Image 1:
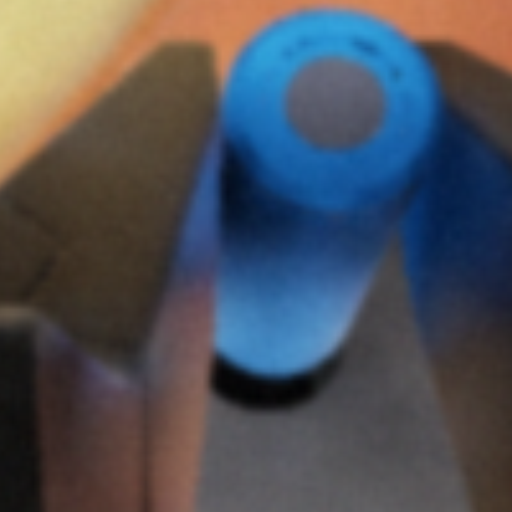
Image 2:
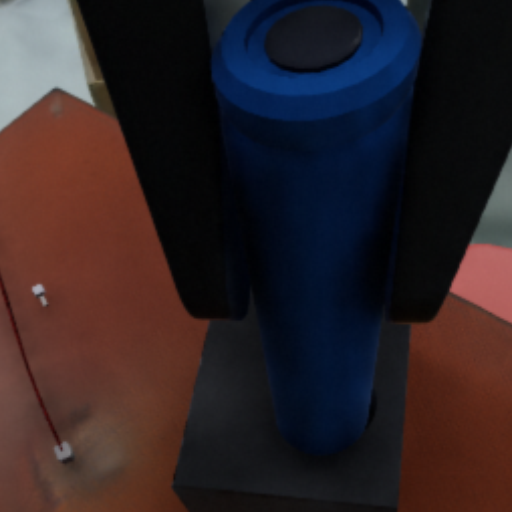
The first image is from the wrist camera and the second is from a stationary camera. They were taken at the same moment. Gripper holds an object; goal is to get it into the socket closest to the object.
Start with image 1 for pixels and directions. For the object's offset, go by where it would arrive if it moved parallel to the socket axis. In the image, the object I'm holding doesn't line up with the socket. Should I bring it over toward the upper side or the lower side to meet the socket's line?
lower

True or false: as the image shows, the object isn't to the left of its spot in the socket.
True
